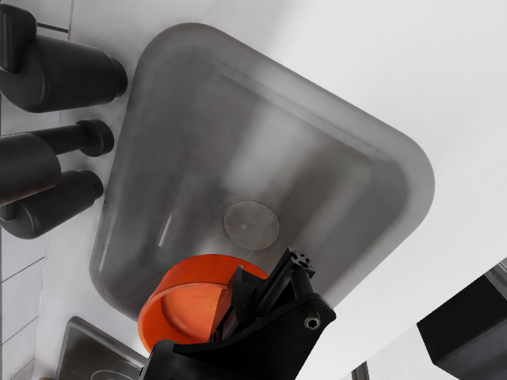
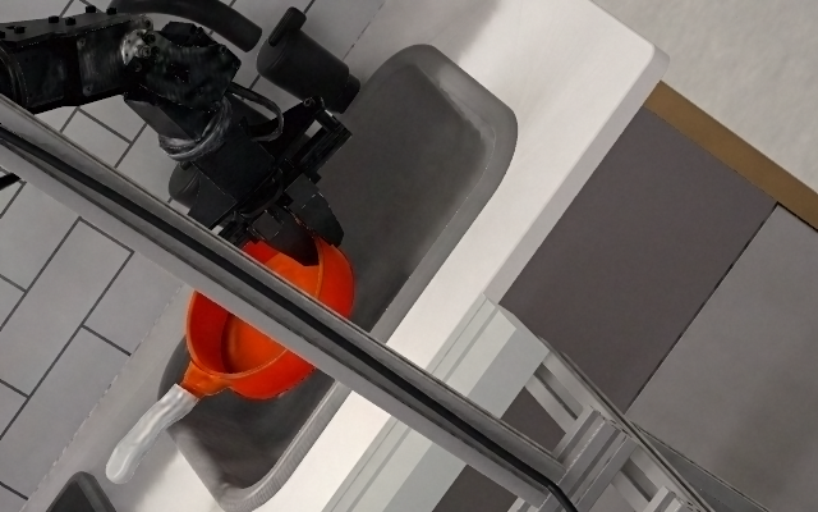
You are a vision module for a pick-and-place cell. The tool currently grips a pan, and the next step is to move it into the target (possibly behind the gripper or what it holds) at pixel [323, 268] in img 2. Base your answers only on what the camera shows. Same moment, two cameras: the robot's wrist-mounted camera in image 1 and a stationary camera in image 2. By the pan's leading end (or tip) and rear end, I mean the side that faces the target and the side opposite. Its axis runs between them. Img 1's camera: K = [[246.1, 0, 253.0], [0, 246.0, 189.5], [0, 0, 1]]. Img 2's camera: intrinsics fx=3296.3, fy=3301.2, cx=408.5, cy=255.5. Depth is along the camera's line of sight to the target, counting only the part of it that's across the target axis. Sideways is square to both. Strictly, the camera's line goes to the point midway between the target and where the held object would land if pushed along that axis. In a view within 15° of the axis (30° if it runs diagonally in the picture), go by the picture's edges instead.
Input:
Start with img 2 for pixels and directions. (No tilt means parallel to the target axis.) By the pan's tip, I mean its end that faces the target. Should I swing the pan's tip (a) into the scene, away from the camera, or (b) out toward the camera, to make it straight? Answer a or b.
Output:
b
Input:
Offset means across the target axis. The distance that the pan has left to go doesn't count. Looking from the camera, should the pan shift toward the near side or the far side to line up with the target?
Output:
Far side
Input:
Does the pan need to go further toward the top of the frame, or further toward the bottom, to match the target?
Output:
Further toward the top
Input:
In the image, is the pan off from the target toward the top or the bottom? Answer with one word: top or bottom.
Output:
bottom
